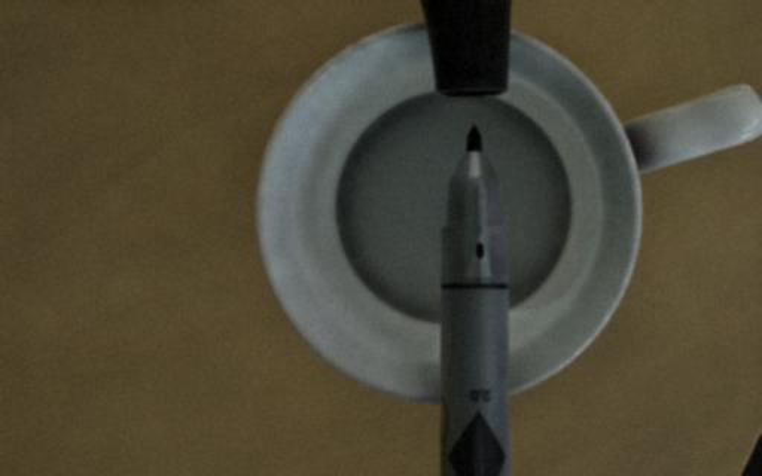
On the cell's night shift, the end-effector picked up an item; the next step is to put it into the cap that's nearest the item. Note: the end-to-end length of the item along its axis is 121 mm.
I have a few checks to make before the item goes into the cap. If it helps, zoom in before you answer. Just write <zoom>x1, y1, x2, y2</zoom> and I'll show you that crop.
<zoom>400, 50, 620, 270</zoom>
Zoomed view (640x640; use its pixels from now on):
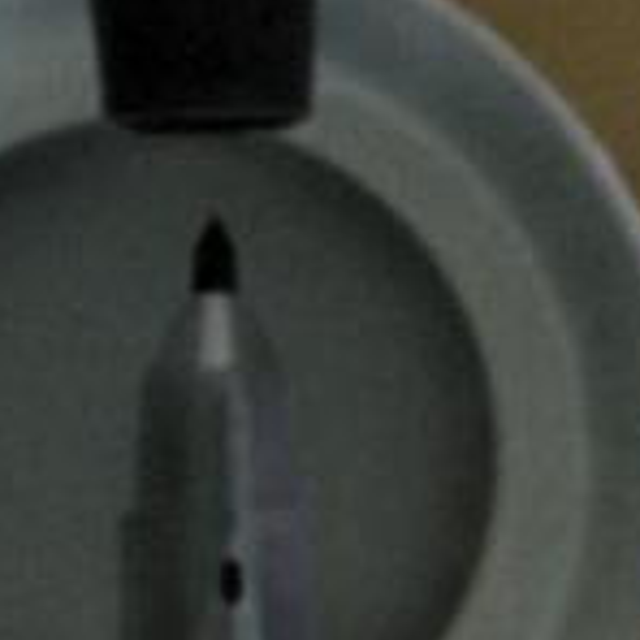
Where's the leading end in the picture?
(214, 210)
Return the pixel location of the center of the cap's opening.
(206, 123)
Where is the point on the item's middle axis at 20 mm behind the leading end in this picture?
(214, 465)
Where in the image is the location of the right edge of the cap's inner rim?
(298, 122)
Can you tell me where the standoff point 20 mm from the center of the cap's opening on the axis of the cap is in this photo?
(204, 382)
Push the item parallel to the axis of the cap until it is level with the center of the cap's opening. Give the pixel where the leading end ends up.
(215, 125)
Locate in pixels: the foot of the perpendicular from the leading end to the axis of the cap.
(206, 209)
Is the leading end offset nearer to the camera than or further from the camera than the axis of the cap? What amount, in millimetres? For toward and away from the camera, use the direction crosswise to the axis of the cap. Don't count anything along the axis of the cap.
Hard to tell from this view: somewhere between 9.0 mm nearer and 4.0 mm further. A closer look or another angle would help.
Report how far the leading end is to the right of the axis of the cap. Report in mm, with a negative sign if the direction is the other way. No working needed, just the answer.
0.6
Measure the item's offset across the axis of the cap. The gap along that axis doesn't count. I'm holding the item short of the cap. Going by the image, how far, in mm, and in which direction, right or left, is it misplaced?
0.6 mm, right
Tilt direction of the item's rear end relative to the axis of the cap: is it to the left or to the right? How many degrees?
0.6° right
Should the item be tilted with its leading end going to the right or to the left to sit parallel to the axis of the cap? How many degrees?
0.6° right
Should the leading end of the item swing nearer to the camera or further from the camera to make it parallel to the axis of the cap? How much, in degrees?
7.2° nearer
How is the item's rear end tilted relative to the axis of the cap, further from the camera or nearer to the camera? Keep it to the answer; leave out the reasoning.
Nearer
